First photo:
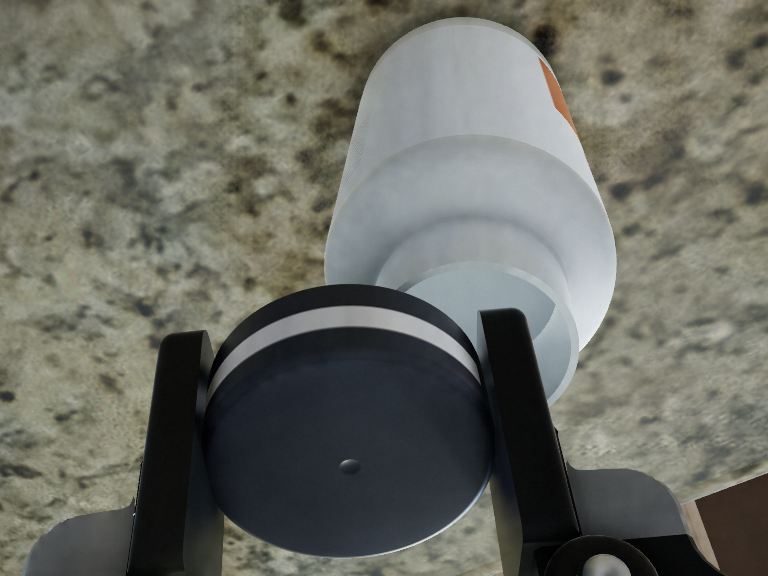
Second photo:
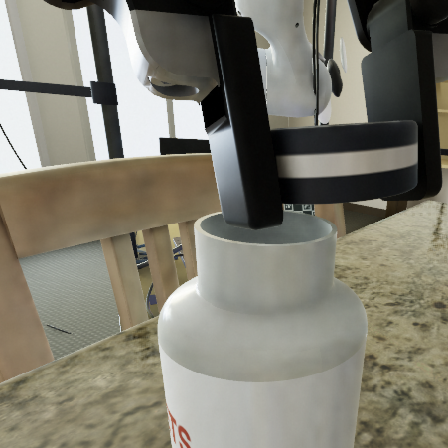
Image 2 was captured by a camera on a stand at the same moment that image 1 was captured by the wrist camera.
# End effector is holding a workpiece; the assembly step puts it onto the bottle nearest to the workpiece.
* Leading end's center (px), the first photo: x=346, y=393
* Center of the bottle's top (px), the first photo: x=472, y=353
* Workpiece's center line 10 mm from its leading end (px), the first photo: x=348, y=443
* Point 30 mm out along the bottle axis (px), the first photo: x=480, y=496
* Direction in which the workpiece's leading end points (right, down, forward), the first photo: [-0.06, -0.58, 0.82]
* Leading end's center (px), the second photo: x=336, y=188
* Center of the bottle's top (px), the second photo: x=268, y=224
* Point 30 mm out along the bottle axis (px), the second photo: x=268, y=76
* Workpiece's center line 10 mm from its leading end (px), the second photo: x=333, y=145
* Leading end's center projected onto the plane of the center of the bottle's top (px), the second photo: x=334, y=218
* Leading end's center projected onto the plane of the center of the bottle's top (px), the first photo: x=351, y=363
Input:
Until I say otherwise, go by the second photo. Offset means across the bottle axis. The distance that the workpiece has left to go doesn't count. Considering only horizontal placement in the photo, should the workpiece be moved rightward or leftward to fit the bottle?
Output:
It should be moved leftward.
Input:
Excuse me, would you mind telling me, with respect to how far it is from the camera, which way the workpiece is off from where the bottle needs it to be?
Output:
Too far from the camera
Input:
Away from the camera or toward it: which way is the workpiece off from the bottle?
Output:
away
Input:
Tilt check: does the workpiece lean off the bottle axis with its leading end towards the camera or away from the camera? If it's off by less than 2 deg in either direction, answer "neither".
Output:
neither
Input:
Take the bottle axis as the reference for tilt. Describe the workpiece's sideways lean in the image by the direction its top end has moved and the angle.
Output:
Left, 8°
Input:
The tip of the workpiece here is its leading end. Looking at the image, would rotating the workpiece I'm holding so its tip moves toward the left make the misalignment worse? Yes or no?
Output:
No
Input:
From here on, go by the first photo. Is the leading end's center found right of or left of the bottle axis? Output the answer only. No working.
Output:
Left
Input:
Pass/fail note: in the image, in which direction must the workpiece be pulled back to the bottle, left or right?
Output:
Right
